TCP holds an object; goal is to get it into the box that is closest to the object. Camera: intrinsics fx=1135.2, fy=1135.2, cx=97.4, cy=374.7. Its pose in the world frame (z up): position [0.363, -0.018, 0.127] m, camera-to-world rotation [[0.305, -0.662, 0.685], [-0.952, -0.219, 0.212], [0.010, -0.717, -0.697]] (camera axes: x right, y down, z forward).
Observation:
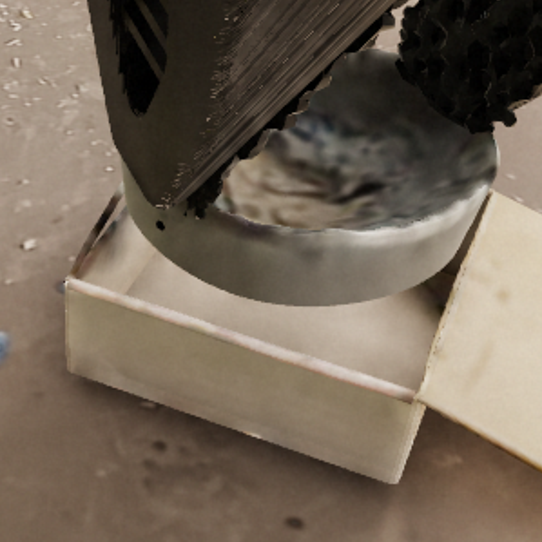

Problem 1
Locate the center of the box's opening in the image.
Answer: (292, 236)

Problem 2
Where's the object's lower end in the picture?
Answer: (291, 205)

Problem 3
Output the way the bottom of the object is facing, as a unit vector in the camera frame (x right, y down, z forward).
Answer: [-0.03, 0.71, 0.70]

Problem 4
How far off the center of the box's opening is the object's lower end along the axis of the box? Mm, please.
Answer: 8.3 mm

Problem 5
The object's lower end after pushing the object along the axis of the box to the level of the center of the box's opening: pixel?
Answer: (284, 250)

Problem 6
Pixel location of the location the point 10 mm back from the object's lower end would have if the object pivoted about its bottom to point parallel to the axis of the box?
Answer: (300, 146)

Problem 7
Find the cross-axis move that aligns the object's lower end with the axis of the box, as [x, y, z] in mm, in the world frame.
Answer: [3.8, -0.6, 0.0]

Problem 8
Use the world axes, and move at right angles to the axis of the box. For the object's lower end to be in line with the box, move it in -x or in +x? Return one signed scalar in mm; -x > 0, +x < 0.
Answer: -3.8

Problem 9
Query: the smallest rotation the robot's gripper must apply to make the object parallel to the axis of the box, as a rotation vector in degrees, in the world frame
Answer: [-1, 0, 0]

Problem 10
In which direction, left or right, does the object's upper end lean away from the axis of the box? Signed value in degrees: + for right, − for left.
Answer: 1

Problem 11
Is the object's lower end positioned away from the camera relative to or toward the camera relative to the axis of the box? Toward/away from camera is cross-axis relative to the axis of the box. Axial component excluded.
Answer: toward

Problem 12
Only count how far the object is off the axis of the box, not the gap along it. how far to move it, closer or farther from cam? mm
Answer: farther, 3.7 mm

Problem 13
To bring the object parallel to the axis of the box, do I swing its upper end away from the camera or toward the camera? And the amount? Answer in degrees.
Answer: 0°
